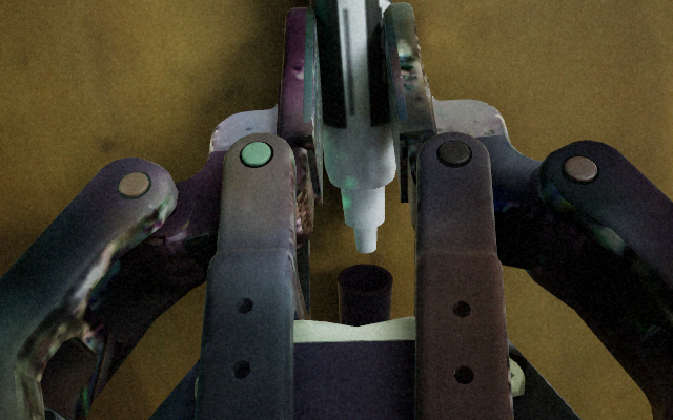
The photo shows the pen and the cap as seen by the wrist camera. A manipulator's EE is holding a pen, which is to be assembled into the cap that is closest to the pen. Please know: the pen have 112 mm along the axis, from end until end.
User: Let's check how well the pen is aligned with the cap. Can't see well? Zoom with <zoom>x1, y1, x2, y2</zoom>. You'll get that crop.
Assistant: <zoom>250, 110, 470, 330</zoom>
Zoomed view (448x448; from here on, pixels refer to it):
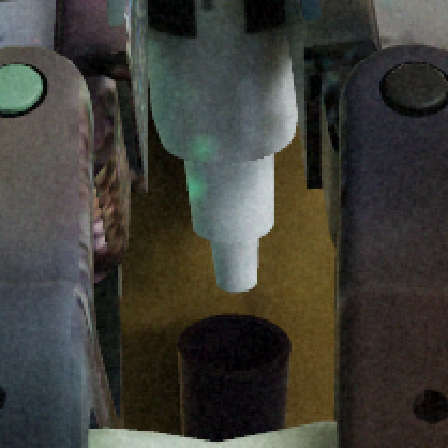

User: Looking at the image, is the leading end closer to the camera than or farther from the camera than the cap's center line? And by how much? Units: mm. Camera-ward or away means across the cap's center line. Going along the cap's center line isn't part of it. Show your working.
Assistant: Leading end at (236, 281), cap at (234, 344)
Gap along the axis ≈ 9.4 mm
Pushed straight in, it lands at (236, 344)
Its miss has a component of 0.3 px closer to the camera
Scale that way ≈ 4.41 px/mm
Offset = 0.3 / 4.41 = 0.1 mm
=> closer, 0.1 mm

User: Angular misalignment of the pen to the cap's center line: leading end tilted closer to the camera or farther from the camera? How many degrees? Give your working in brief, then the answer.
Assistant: If it were straight, the pen would be seen about 59° from end-on
It's seen about 58° from end-on
Its tail end leans 59 - 58 = 1° closer to the camera, so its leading end points farther from the camera
=> farther, 1°

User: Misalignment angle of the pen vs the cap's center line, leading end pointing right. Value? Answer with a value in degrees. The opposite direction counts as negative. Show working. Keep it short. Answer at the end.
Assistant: Leading end at (236, 281)
30 mm back along its center line: (222, 56)
If it were straight, that would be at (239, 55)
The difference has a component of 17.1 px left
At about 8.83 px/mm, that's 17.1 / 8.83 = 1.9 mm
Its tail end leans asin(1.9 / 30) = 4° that way, so its leading end points right
=> +4

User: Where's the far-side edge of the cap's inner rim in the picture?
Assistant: (234, 319)

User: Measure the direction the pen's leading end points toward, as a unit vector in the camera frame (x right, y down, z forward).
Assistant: [0.07, 0.88, 0.48]

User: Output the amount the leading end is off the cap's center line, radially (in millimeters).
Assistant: 0.2 mm
